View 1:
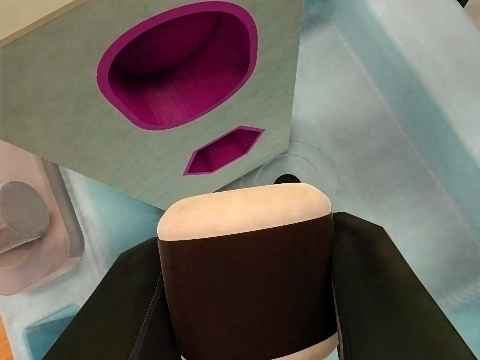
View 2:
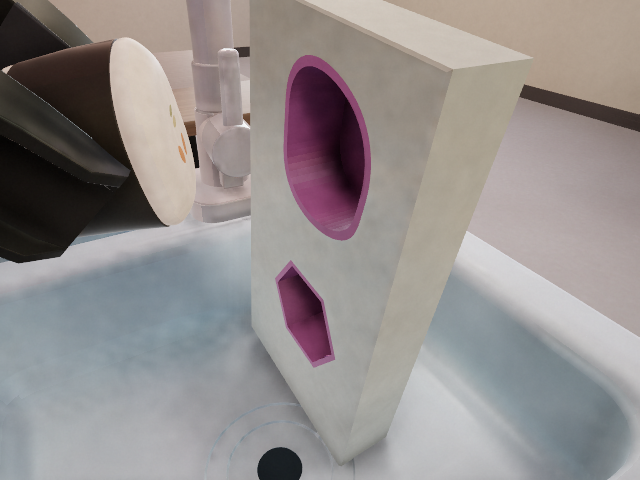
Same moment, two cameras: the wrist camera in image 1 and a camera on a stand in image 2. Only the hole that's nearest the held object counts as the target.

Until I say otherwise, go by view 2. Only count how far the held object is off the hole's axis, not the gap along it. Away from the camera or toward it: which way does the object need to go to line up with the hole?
away
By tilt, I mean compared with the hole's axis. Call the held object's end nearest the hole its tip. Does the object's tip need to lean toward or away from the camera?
It needs to lean away from the camera.
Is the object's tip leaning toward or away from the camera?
It's leaning toward the camera.
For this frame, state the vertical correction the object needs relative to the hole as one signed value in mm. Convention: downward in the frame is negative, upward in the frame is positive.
-11.2 mm
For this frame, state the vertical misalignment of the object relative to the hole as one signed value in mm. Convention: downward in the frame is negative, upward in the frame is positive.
+11.2 mm
